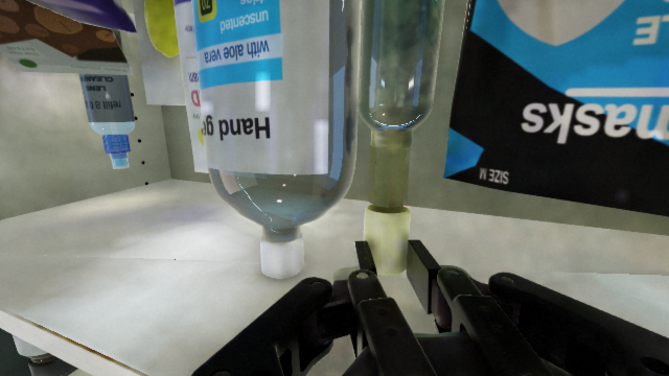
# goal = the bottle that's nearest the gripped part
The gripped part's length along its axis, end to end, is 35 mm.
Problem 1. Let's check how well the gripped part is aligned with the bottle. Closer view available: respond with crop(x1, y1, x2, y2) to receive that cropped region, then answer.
crop(340, 170, 450, 280)
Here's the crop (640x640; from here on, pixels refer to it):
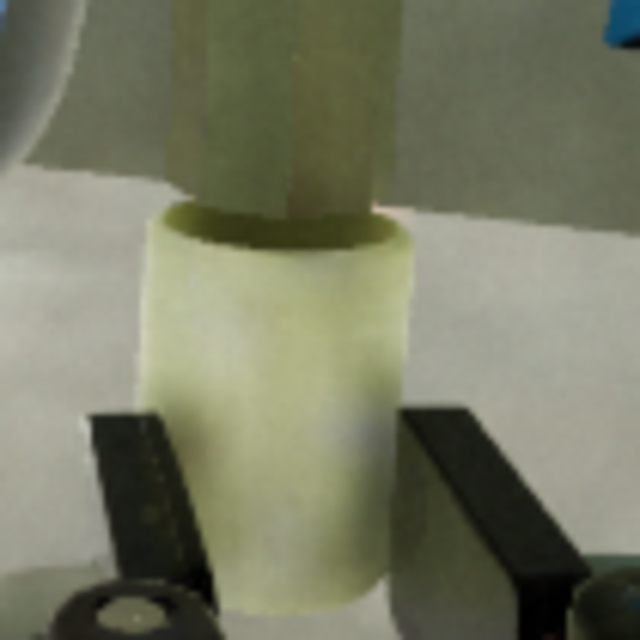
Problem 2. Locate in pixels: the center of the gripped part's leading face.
[279, 221]
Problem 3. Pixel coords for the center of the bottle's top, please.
[278, 185]
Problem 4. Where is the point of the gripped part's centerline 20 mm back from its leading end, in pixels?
[271, 422]
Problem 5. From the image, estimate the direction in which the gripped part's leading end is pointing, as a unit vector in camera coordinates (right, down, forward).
[0.01, -0.98, -0.18]
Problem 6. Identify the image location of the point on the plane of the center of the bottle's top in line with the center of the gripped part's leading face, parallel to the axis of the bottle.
[281, 185]
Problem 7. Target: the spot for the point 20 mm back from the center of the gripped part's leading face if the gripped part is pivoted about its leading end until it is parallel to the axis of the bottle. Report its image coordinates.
[270, 416]
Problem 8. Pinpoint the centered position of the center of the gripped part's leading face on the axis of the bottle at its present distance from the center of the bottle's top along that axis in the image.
[276, 220]
